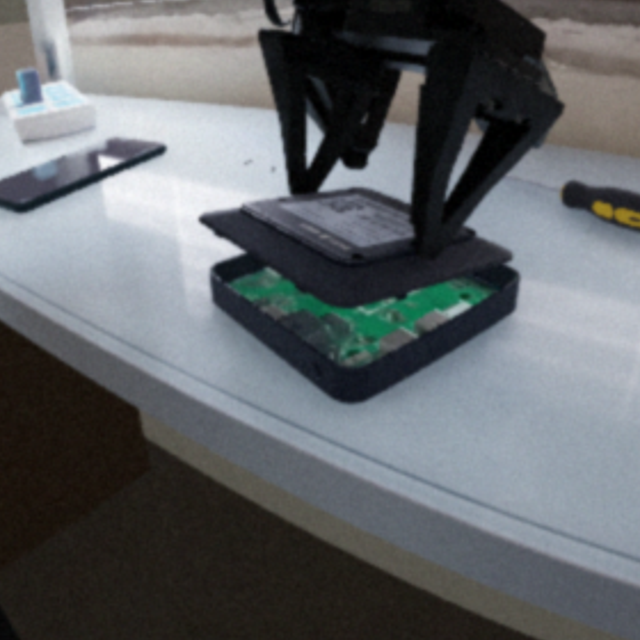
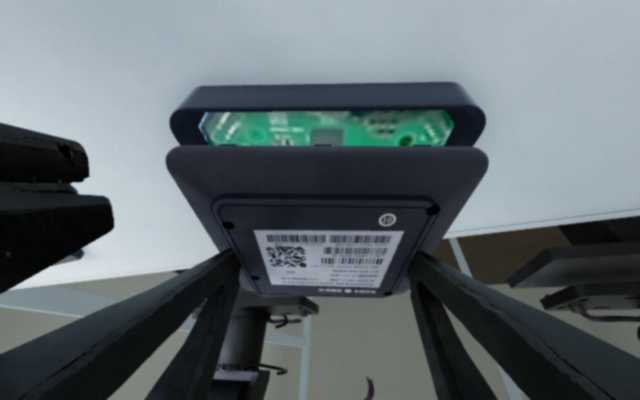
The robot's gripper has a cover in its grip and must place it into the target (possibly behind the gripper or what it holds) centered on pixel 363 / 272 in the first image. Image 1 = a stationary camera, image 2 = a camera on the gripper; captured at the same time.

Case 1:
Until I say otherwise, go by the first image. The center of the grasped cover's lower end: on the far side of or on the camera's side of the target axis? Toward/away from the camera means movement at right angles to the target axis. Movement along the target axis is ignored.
Camera's side
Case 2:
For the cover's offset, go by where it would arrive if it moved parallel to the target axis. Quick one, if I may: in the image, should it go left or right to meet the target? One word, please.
right
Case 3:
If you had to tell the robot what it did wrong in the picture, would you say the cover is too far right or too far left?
I'd say it's too far left.
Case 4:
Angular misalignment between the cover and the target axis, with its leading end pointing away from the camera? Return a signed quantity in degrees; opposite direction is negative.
-5.7
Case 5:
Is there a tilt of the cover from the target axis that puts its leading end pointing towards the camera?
Yes
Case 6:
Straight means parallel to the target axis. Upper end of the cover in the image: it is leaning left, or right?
right
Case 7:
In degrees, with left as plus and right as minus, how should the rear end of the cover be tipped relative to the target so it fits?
+6.8°
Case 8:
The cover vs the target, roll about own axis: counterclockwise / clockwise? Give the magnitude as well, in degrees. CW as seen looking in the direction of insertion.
Clockwise, 0.8 degrees
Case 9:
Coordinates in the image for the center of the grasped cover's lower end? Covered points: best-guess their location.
(354, 243)
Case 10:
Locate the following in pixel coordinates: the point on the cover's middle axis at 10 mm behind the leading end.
(356, 222)
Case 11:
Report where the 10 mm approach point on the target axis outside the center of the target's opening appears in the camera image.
(363, 252)
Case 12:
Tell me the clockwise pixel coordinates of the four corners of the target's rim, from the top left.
(204, 267), (369, 208), (525, 274), (350, 373)
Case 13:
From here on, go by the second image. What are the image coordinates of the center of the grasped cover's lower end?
(323, 240)
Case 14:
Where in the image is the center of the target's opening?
(324, 207)
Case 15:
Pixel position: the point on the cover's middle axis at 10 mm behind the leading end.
(323, 258)
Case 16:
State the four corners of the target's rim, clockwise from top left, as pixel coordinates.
(160, 113), (494, 108), (399, 251), (253, 249)
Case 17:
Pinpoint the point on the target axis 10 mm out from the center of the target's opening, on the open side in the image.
(324, 224)
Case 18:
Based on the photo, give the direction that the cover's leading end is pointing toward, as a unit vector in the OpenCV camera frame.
[0.03, -0.69, 0.72]
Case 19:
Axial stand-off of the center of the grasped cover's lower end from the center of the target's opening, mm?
16.3 mm
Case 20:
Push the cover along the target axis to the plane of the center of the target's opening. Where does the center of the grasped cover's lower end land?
(324, 213)
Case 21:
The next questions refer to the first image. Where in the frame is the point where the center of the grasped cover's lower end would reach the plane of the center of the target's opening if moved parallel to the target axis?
(354, 276)
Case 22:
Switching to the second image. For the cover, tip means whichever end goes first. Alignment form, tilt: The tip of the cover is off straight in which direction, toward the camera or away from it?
The tip is off straight by 8.9° away from the camera.
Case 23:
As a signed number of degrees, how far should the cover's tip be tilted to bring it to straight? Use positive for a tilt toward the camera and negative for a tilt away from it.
+8.9°
